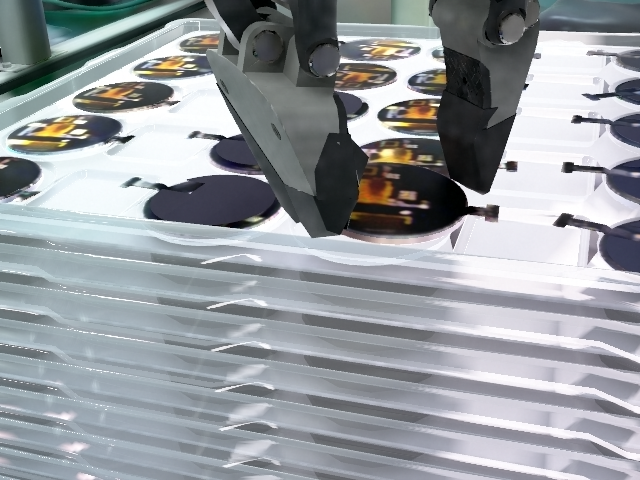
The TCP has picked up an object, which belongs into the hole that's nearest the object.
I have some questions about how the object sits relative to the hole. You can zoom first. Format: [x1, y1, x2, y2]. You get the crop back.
[180, 90, 540, 450]
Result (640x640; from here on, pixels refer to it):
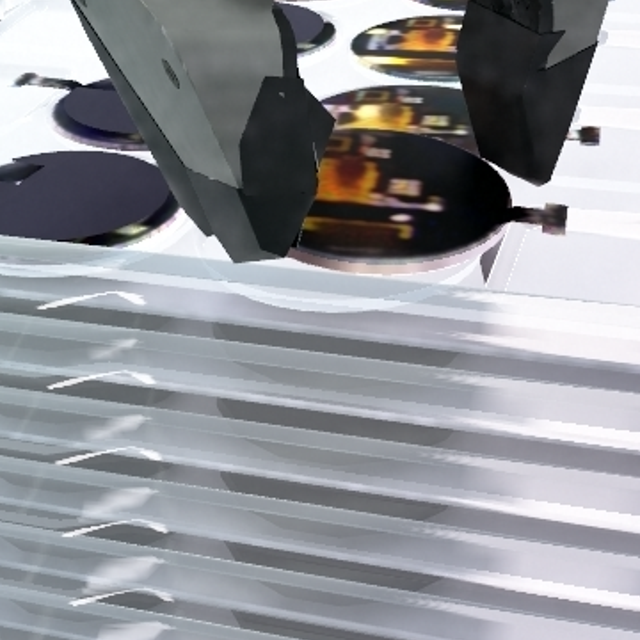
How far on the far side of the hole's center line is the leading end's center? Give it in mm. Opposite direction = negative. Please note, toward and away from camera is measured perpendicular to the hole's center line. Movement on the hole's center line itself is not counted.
-4
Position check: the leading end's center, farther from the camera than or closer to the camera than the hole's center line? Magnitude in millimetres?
closer, 4 mm
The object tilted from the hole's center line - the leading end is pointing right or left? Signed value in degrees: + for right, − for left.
-3
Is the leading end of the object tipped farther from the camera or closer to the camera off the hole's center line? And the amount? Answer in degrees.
farther, 5°
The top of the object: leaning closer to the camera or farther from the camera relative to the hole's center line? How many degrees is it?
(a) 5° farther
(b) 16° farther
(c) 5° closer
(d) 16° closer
c
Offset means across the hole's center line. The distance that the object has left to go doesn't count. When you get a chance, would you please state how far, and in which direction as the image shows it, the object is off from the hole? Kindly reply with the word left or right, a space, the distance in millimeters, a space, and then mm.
right 5 mm
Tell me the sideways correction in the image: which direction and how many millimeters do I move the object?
Left, 5 mm
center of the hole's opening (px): [339, 231]
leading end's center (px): [371, 205]
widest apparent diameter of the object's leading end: 278 px
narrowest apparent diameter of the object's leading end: 134 px
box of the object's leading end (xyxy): [233, 142, 510, 278]
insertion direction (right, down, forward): [0.04, 0.90, 0.44]
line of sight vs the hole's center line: 65°
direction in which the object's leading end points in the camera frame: [-0.01, 0.85, 0.52]
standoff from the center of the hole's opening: 7 mm
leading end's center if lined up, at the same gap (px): [339, 195]
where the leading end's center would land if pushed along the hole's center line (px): [371, 241]
